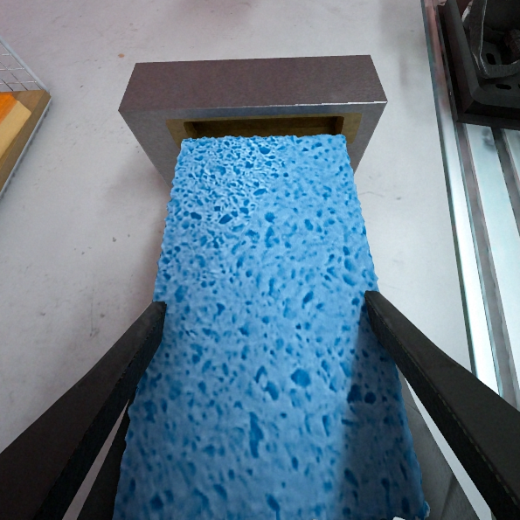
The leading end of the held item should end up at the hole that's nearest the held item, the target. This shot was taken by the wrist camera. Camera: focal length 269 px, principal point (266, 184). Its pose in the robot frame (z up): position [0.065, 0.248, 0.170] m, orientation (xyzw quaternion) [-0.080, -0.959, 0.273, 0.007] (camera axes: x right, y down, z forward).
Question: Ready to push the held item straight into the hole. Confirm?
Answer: Yes. It's lined up and straight, so push it straight in.

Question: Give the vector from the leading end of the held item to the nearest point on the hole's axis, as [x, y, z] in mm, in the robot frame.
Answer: [-0.4, 0.1, 0.0]

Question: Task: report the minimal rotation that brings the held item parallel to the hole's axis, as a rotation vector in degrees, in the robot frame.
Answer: [1, 0, 0]

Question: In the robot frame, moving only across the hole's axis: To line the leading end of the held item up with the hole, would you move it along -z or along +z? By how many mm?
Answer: 0.0 mm
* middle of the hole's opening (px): (264, 132)
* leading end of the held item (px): (264, 144)
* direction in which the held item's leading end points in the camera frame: [-0.02, -0.86, 0.52]
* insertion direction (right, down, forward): [-0.02, -0.85, 0.53]
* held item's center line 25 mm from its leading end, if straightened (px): (265, 188)
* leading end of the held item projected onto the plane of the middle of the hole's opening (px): (263, 132)
